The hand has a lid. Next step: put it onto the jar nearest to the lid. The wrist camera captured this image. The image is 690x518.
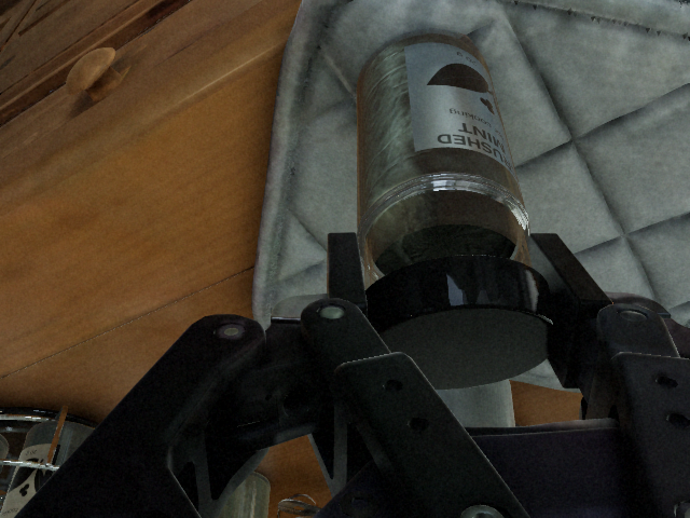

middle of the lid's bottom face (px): (451, 305)
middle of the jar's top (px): (447, 281)
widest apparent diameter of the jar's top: 169 px
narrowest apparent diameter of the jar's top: 110 px
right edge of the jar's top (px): (533, 270)
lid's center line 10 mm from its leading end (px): (456, 344)
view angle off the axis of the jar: 49 degrees
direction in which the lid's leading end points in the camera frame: [-0.04, -0.84, 0.54]
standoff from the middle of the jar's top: 7 mm
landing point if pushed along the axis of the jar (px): (448, 283)
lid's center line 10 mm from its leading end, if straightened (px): (455, 340)
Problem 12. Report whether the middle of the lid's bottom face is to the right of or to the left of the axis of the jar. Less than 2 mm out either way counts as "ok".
ok
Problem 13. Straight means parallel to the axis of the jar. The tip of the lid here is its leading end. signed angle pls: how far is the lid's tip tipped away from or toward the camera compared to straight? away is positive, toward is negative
-11°
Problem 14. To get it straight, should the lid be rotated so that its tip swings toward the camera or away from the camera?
Away from the camera
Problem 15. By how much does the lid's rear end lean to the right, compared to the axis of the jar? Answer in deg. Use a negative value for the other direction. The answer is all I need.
0
